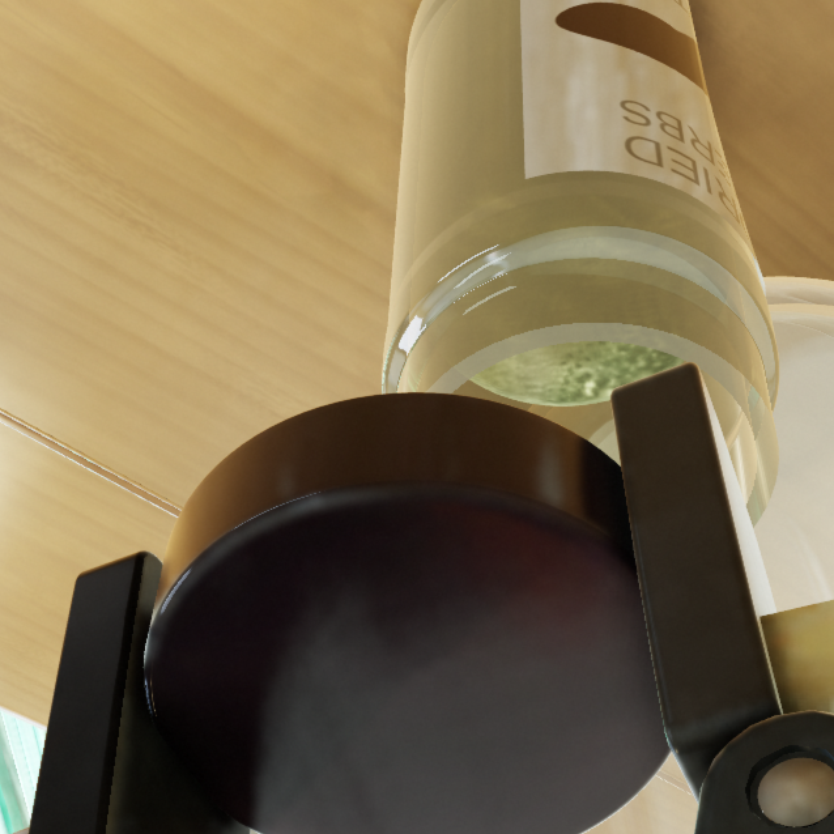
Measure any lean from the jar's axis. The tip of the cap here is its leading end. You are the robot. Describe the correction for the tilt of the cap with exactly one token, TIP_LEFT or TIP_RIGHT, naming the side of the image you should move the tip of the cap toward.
TIP_RIGHT
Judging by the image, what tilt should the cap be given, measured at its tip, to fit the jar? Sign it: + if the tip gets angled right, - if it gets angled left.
2°
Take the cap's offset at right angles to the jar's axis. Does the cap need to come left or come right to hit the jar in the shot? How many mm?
Right, 15.3 mm
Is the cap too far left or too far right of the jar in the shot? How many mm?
Left, 15.3 mm
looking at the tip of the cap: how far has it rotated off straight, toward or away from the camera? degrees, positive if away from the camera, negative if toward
+6°
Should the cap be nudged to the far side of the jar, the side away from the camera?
Yes
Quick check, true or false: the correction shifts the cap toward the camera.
False
